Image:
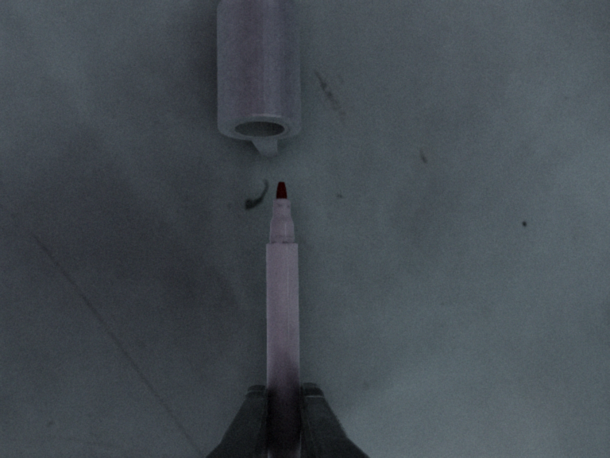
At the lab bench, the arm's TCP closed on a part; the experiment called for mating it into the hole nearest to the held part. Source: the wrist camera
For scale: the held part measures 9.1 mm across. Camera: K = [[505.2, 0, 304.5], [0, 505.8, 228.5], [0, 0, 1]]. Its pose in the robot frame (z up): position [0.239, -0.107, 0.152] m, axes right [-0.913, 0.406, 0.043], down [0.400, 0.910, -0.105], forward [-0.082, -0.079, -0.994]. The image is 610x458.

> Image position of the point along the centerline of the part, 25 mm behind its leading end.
[282, 267]
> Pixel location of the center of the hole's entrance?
[259, 129]
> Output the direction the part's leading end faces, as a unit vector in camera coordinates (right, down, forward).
[-0.01, -1.00, 0.10]
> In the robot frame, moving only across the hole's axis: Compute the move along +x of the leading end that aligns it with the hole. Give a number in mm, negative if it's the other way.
5.5
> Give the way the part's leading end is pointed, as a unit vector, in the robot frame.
[-0.39, -0.92, 0.01]
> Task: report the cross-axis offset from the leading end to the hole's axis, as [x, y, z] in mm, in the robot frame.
[5.5, -2.3, 2.4]
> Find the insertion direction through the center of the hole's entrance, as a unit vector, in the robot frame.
[-0.39, -0.92, 0.00]
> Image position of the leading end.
[281, 181]
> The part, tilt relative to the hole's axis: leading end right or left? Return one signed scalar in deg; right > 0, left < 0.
0
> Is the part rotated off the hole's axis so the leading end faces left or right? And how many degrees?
0 degrees
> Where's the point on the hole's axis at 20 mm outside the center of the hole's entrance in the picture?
[260, 197]
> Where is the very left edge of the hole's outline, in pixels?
[234, 129]
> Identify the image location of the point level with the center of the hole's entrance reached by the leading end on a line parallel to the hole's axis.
[280, 131]
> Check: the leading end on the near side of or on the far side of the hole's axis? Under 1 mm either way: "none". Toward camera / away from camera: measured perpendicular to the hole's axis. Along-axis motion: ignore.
Far side
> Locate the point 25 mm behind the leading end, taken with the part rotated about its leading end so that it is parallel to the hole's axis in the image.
[283, 267]
